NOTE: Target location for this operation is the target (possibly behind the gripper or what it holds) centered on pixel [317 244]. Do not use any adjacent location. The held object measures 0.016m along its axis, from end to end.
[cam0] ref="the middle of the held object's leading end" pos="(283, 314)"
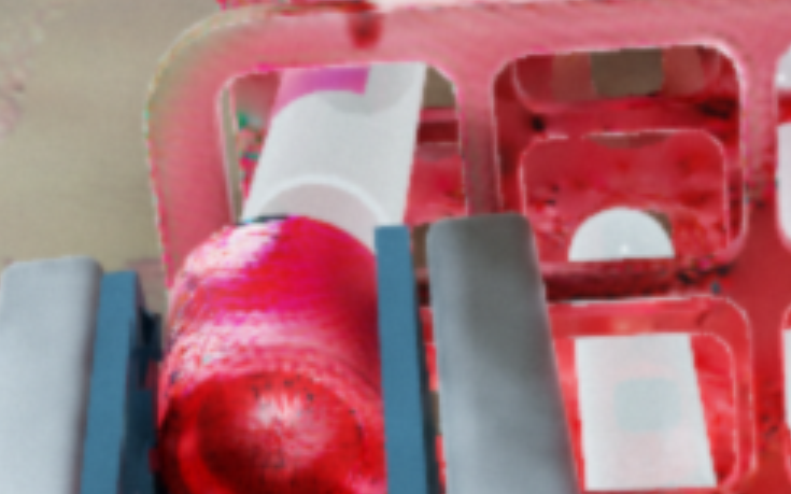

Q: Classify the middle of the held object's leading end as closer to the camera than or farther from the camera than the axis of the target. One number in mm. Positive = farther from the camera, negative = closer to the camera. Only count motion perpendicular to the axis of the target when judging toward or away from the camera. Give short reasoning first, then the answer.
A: Leading end at (283, 314), target at (317, 244)
Gap along the axis ≈ 18.3 mm
Pushed straight on, it lands at (315, 189)
Its miss has a component of 52.9 px closer to the camera
Scale that way ≈ 12.76 px/mm
Offset = 52.9 / 12.76 = 4.1 mm
Answer: -4.1
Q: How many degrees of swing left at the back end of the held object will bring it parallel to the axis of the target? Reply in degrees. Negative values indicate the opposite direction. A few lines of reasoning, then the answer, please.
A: Leading end at (283, 314)
10 mm back along its center line: (279, 397)
If it were straight, that would be at (263, 395)
The difference has a component of 16.5 px right
At about 16.98 px/mm, that's 16.5 / 16.98 = 1.0 mm
Its back end leans asin(1.0 / 10) = 6° that way, so its leading end points left
Answer: 6
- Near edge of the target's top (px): (334, 173)
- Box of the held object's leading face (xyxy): [169, 212, 399, 413]
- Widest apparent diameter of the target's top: 161 px
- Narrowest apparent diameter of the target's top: 142 px
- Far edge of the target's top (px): (300, 313)
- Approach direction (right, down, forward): [0.13, -0.42, 0.90]
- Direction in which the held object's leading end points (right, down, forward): [0.03, -0.43, 0.90]
